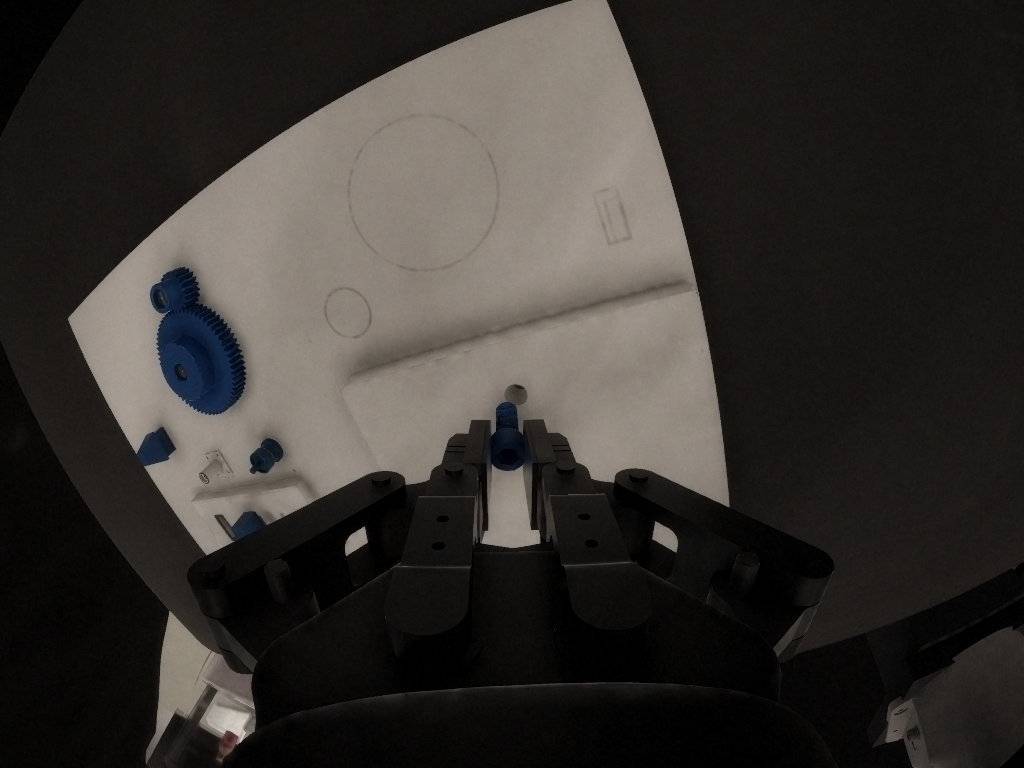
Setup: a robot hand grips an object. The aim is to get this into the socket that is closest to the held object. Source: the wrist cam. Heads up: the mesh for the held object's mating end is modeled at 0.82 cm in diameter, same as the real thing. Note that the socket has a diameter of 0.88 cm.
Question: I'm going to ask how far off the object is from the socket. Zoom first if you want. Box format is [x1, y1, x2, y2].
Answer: [450, 380, 550, 480]
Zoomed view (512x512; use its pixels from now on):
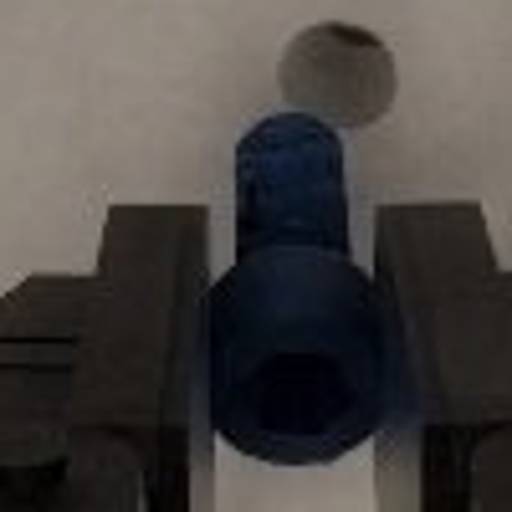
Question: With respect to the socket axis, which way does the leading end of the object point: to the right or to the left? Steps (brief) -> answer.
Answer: Leading end at (288, 154)
20 mm back along its center line: (293, 315)
If it were straight, that would be at (239, 299)
The difference has a component of 56.6 px to the right
At about 14.7 px/mm, that's 56.6 / 14.7 = 3.9 mm
Its back end leans asin(3.9 / 20) = 11° that way, so its leading end points to the left
So: Left
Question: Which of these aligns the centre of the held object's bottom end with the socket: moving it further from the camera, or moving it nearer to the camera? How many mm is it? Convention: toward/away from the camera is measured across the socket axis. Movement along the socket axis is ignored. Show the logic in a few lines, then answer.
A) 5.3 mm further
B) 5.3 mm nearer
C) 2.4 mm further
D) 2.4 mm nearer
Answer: Leading end at (288, 154), socket at (337, 77)
Gap along the axis ≈ 4.2 mm
Pushed straight in, it lands at (298, 127)
Its miss has a component of 60.1 px further from the camera
Scale that way ≈ 11.39 px/mm
Offset = 60.1 / 11.39 = 5.3 mm
So: B
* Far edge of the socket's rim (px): (321, 126)
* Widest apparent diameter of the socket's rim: 119 px
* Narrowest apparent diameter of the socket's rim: 103 px
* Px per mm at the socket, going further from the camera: 11.6
